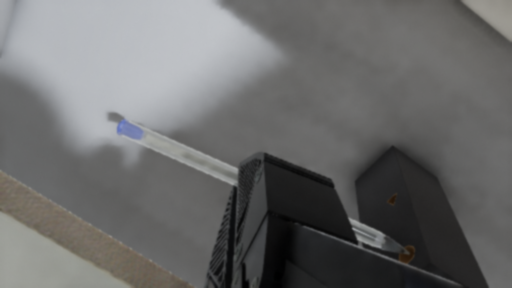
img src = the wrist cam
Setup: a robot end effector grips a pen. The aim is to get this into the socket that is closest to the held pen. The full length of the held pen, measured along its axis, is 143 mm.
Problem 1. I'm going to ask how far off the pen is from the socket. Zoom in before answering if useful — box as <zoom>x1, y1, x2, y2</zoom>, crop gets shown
<zoom>350, 188, 450, 288</zoom>
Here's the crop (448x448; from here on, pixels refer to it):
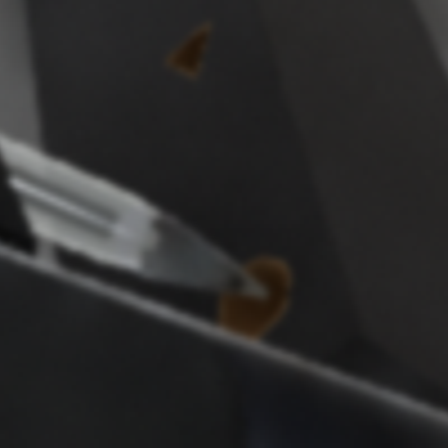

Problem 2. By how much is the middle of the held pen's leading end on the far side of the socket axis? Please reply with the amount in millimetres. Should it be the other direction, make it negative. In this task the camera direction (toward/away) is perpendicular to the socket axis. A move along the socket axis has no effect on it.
-4.0

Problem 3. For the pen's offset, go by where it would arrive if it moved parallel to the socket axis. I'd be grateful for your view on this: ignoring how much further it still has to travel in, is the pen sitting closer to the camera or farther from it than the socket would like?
closer

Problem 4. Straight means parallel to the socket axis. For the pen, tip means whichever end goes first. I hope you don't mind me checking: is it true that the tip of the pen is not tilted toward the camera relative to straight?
No

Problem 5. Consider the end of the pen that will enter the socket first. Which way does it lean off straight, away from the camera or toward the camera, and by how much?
Toward the camera, 7°

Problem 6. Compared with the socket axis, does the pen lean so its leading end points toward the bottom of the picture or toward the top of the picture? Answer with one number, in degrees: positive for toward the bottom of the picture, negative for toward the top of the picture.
-10
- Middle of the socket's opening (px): (253,299)
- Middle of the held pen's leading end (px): (264,293)
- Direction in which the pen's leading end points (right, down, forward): [0.91, 0.41, 0.03]
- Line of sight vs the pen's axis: 62 degrees
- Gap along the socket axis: 2.2 mm
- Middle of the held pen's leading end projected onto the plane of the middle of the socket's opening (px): (280,304)
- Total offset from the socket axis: 4.2 mm
